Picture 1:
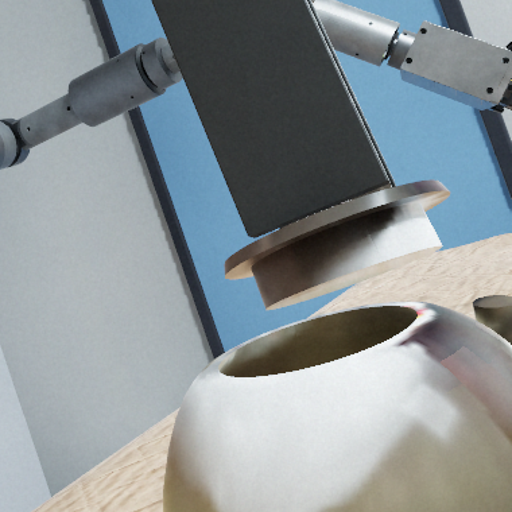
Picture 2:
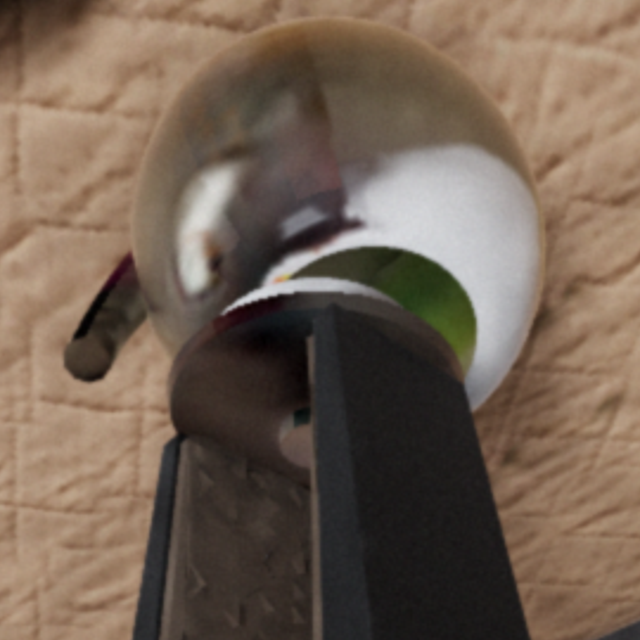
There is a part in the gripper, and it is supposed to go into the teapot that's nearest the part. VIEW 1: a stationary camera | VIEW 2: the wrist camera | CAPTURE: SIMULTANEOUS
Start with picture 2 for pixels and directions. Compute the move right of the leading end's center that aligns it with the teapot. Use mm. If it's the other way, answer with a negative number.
8.8
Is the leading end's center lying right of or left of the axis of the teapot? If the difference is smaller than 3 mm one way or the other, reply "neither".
Left
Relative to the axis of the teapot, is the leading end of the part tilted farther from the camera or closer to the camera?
Closer
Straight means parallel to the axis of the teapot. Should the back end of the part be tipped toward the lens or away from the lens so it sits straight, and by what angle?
Toward the lens, 12°
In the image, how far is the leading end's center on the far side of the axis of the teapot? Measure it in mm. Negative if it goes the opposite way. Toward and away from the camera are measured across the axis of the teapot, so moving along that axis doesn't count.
-6.1
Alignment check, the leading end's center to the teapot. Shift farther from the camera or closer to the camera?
Farther
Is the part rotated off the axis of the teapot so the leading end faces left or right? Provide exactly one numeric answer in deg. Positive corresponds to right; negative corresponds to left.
7
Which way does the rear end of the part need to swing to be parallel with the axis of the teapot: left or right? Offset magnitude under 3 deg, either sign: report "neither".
Right
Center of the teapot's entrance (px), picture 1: (314, 339)
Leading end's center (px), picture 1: (351, 279)
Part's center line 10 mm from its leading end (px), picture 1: (331, 232)
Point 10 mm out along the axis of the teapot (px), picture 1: (297, 291)
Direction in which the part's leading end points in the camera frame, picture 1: [0.31, 0.91, -0.27]
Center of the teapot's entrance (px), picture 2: (365, 348)
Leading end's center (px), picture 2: (314, 359)
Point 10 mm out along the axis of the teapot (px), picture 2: (374, 381)
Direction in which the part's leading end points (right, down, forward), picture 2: [-0.04, -0.71, 0.71]
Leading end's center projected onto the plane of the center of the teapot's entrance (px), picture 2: (309, 330)
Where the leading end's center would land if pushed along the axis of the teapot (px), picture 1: (366, 323)
